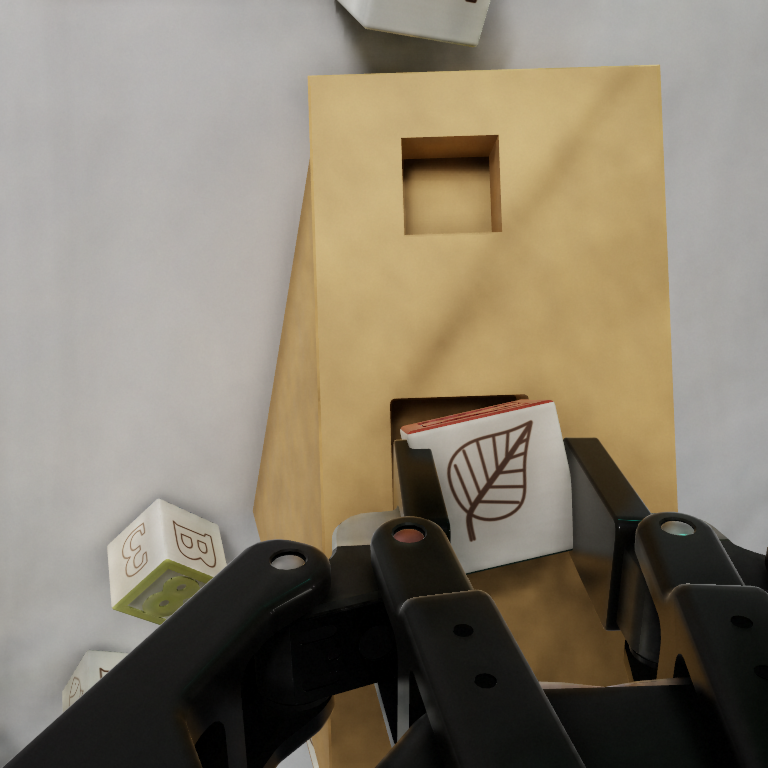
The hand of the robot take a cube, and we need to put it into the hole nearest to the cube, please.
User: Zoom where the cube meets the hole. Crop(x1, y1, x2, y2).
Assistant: crop(300, 290, 620, 610)
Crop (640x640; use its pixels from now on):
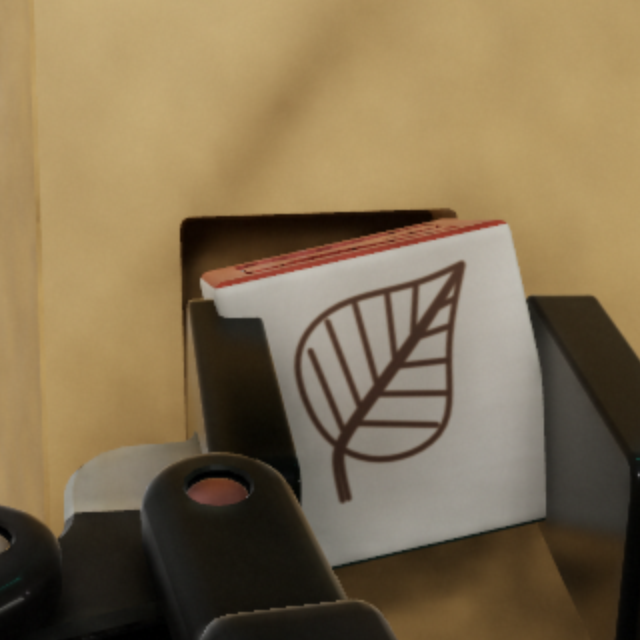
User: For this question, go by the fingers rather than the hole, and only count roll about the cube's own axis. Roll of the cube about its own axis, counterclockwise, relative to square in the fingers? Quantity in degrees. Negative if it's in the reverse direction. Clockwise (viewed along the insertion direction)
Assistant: +11
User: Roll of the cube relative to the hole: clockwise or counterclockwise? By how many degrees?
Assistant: Counterclockwise, 11 degrees
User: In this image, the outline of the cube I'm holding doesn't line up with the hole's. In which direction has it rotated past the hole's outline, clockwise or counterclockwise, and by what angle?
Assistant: Counterclockwise, 11°.
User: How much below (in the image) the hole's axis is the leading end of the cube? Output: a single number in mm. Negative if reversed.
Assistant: +1.9
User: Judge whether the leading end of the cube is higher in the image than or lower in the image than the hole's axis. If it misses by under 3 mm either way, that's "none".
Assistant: none
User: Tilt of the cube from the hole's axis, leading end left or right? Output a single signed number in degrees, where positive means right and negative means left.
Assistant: -1
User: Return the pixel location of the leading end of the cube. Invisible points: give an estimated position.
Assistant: (352, 371)
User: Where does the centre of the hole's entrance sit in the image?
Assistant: (322, 351)
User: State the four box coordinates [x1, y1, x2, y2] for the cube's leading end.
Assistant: [196, 216, 506, 527]
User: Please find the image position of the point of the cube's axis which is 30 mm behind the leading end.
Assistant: (394, 400)
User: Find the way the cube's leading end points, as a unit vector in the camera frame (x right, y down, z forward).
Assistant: [-0.03, 0.01, 1.00]
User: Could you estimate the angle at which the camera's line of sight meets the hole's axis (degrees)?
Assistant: 7 degrees
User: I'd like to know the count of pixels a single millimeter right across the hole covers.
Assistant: 8.4
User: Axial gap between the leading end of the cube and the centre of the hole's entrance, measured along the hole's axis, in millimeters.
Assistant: Unclear when looking along the axis: probably 0 to 14 mm. A look from the side would settle it.
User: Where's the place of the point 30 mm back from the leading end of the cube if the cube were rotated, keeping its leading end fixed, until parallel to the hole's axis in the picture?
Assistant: (386, 399)
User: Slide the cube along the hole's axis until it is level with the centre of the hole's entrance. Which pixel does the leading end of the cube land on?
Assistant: (346, 367)
